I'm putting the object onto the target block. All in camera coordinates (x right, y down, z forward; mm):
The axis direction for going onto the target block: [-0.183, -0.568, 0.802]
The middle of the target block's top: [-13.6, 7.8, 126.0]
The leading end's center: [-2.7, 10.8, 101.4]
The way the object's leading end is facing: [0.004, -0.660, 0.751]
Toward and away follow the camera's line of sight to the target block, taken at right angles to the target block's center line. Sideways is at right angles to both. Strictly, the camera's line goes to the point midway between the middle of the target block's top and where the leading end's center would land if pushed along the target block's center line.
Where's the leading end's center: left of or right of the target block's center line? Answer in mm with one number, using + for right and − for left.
7.9

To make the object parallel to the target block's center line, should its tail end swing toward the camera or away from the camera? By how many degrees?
toward, 5°

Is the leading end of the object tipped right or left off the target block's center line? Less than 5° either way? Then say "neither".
right

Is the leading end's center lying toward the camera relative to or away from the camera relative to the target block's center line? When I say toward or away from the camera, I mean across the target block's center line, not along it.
toward
